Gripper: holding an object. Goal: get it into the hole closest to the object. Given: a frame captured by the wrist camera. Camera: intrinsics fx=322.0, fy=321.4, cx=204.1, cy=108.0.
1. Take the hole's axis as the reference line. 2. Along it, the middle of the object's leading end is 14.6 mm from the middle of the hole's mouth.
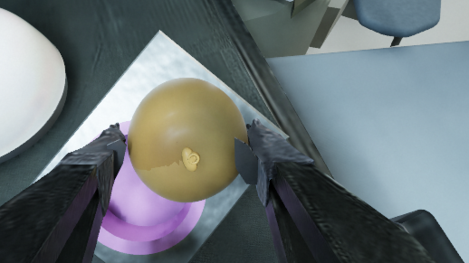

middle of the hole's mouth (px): (140, 187)
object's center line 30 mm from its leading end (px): (190, 157)
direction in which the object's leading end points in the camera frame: [-0.07, -0.19, 0.98]
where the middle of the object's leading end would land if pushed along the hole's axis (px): (188, 130)

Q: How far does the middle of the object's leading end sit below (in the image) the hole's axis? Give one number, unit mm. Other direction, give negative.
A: -26

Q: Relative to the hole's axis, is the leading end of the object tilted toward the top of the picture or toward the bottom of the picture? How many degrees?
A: up, 12 degrees

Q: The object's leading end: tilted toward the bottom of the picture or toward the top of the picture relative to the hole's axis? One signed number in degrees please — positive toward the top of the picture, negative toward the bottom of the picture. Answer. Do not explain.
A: 12
